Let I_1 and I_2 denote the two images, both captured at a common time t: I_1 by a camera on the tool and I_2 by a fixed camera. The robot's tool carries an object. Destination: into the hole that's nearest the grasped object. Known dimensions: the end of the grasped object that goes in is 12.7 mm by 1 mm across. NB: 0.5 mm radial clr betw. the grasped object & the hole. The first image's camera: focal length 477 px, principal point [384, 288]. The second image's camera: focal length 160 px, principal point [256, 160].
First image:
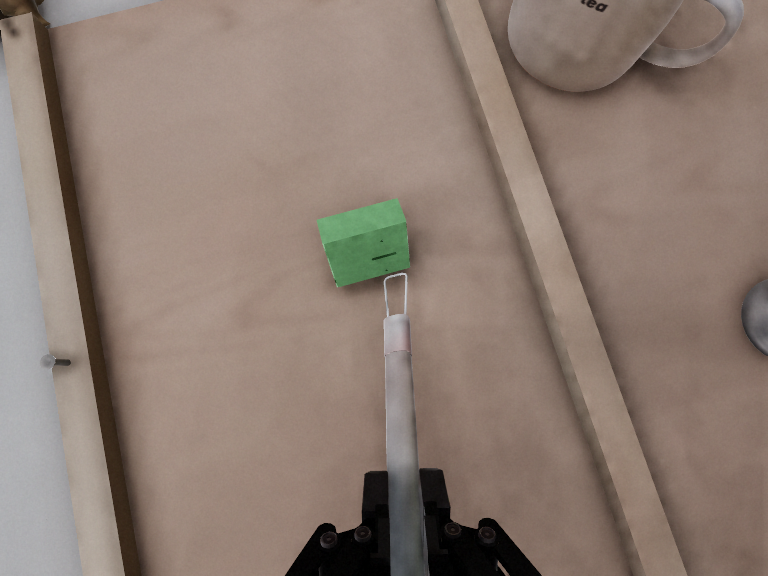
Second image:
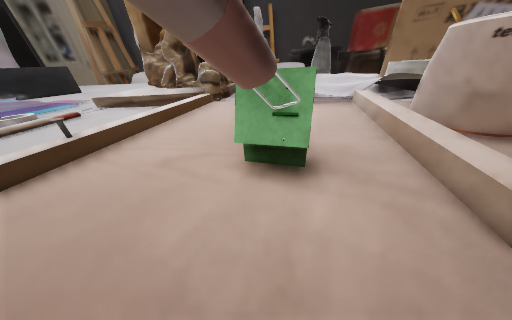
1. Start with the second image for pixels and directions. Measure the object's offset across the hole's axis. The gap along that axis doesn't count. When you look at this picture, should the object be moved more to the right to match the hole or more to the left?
left

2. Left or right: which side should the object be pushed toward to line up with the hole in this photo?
left

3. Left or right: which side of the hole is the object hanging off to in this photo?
right

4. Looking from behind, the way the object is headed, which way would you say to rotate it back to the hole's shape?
Clockwise.

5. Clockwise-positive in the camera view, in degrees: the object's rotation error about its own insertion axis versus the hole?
-14°

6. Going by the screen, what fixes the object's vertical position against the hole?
Bring it lower

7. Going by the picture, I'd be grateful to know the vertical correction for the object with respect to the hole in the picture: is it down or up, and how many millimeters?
Down, 1.9 mm

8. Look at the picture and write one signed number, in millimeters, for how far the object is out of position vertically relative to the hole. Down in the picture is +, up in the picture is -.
-1.9 mm

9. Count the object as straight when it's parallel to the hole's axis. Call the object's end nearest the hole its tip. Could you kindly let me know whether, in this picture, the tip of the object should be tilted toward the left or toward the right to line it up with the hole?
The tip should be tilted toward the left.

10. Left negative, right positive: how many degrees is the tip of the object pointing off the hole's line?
13°

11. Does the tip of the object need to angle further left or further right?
Further left

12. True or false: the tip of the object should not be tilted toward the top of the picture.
False

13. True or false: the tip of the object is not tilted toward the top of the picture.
True

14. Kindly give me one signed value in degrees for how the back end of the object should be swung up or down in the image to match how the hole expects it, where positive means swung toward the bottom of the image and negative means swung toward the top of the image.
+8°
